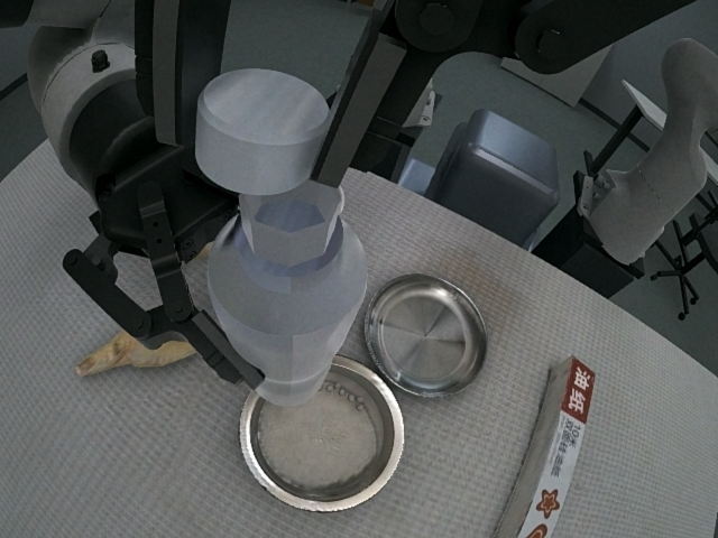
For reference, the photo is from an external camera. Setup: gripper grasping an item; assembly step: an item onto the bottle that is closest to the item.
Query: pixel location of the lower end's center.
[255, 151]

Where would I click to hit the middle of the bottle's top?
[290, 195]

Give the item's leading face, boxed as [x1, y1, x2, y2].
[195, 116, 313, 195]

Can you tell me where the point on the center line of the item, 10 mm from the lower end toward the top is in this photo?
[262, 120]

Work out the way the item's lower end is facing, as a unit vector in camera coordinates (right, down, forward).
[-0.35, 0.50, 0.79]

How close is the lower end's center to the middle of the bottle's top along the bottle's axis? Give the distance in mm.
6 mm

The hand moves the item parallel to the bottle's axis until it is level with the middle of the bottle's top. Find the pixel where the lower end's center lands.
[256, 167]

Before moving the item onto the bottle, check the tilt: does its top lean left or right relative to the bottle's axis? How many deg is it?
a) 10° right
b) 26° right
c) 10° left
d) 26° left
a

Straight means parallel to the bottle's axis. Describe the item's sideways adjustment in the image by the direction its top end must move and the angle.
Left, 10°

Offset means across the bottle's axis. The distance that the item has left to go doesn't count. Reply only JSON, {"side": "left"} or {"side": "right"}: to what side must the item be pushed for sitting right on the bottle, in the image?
{"side": "right"}

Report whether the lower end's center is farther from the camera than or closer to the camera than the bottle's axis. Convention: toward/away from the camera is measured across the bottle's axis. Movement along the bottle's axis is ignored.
Farther

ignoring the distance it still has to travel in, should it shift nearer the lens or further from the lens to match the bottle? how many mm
nearer the lens, 11 mm
